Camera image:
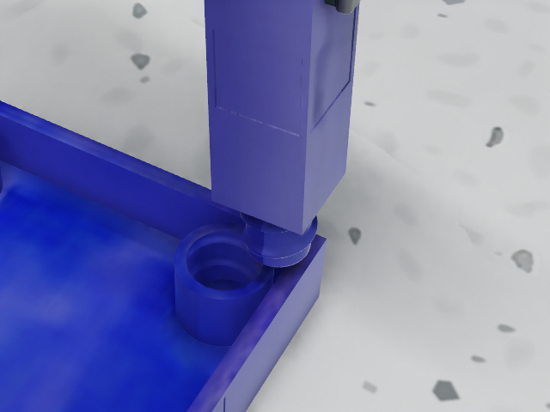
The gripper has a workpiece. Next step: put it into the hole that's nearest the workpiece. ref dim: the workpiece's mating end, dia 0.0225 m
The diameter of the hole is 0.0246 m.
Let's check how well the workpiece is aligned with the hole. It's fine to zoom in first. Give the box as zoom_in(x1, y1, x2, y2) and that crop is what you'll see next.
zoom_in(110, 50, 450, 390)
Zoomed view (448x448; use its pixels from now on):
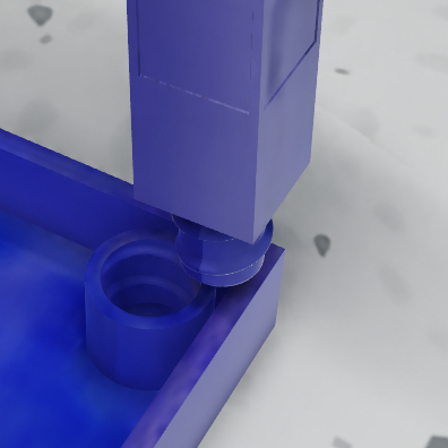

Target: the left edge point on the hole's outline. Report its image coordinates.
(99, 274)

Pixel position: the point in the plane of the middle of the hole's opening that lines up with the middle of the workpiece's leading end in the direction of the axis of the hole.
(218, 287)

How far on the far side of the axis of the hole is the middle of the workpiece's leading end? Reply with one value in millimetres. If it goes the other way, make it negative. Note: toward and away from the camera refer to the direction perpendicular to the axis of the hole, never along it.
-2.1

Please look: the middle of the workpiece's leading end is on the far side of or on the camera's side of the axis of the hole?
Camera's side

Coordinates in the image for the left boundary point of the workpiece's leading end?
(178, 254)

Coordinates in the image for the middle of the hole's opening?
(150, 277)

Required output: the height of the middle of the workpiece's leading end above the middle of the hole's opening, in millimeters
11.8

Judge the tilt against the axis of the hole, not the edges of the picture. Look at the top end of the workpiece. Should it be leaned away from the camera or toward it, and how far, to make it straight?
Toward the camera, 2.0 degrees

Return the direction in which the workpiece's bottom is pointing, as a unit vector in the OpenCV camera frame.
[-0.01, 0.70, 0.71]

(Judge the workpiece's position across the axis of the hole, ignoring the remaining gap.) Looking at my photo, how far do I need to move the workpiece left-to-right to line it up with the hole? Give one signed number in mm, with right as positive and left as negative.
-16.9 mm

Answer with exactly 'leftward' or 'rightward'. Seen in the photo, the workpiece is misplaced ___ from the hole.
rightward

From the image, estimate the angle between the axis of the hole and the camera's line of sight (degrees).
39.8

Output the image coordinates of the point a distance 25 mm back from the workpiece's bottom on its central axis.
(223, 181)

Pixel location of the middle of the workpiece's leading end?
(221, 256)

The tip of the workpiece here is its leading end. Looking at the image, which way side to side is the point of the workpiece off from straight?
Right

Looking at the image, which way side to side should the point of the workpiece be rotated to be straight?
Left

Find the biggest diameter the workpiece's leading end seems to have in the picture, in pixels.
85

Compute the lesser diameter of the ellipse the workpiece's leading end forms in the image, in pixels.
63

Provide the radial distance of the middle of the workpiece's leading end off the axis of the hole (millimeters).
17.0
